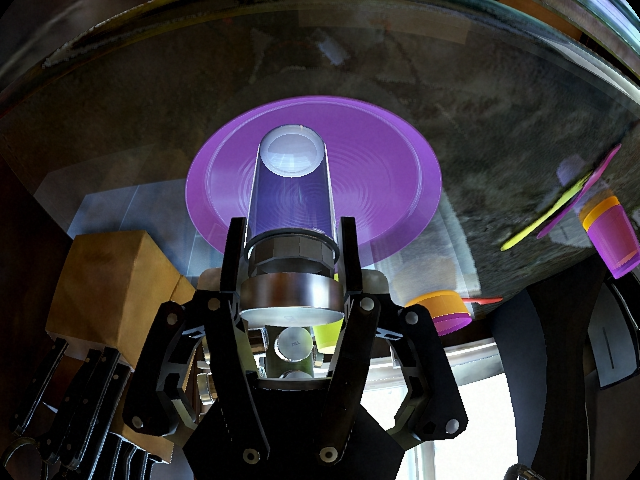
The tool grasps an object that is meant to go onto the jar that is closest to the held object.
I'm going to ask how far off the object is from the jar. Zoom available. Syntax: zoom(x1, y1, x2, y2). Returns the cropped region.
zoom(200, 190, 380, 370)
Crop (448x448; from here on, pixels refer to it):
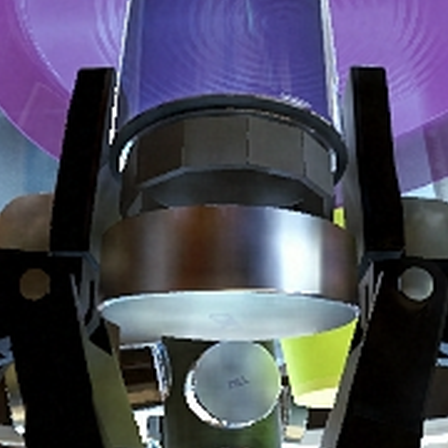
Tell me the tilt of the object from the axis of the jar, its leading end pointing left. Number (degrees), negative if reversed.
-1
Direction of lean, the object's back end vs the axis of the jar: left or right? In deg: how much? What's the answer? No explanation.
Left, 1 degree
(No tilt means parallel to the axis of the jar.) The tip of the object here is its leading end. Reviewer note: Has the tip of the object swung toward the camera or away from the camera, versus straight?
The tip has swung 7° toward the camera.
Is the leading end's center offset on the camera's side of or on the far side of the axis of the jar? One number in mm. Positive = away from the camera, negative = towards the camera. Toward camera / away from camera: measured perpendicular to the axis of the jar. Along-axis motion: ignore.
2
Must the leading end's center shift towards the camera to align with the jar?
Yes
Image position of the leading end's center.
[229, 249]
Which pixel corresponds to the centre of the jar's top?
[228, 219]
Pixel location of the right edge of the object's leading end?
[354, 249]
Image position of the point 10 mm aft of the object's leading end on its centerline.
[228, 306]
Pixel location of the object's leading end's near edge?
[228, 204]
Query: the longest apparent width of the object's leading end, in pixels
254 px
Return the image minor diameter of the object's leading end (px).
76 px
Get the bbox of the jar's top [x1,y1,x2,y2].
[121, 163, 336, 261]
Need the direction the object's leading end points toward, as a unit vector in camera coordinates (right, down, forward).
[-0.03, -0.89, 0.46]
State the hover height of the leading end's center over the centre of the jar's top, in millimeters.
5 mm
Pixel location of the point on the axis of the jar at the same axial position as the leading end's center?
[228, 245]
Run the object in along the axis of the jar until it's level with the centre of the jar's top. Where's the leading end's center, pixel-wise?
[228, 223]
